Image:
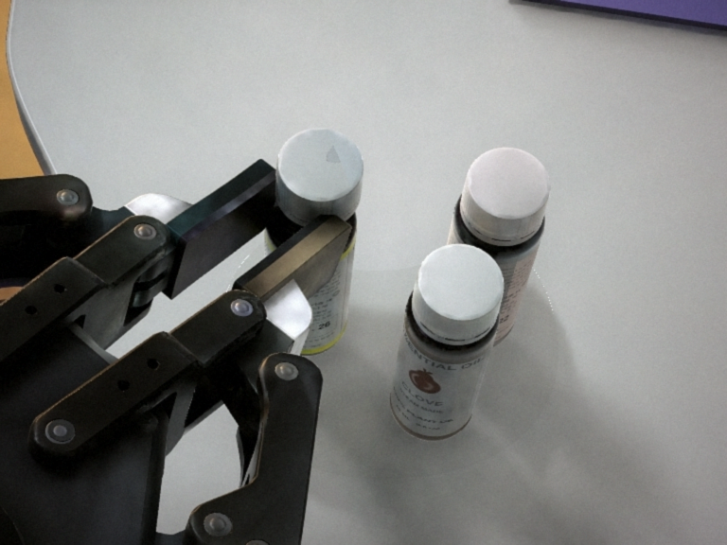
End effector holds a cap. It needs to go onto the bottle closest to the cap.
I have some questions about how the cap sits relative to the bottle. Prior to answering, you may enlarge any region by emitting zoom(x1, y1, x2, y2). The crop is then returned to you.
zoom(240, 130, 370, 260)
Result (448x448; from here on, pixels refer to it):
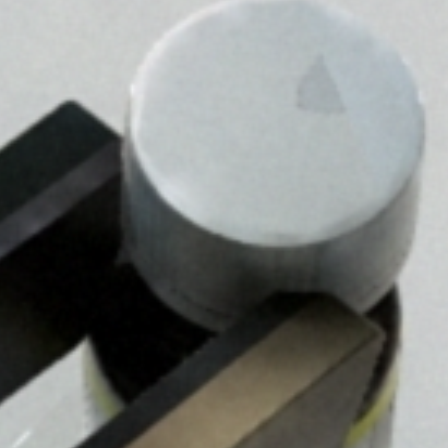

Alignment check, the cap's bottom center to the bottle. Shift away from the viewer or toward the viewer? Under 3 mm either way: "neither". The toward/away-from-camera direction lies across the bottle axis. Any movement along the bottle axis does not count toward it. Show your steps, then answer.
Bottom at (268, 212), bottle at (247, 249)
Gap along the axis ≈ 2.8 mm
Pushed straight on, it lands at (267, 230)
Its miss has a component of 20.3 px away from the viewer
Scale that way ≈ 11.96 px/mm
Offset = 20.3 / 11.96 = 1.7 mm
=> neither

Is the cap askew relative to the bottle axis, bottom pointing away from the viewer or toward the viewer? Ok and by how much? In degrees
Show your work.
If it were straight, the cap would be seen about 30° from end-on
It's seen about 29° from end-on
Its tail end leans 30 - 29 = 1° toward the viewer, so its bottom points away from the viewer
=> away, 1°

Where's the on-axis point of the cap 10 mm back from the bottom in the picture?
(274, 143)

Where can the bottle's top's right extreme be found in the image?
(359, 256)

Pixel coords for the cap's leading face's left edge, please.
(119, 202)

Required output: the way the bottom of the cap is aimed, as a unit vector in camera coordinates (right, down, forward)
[-0.07, 0.44, 0.89]
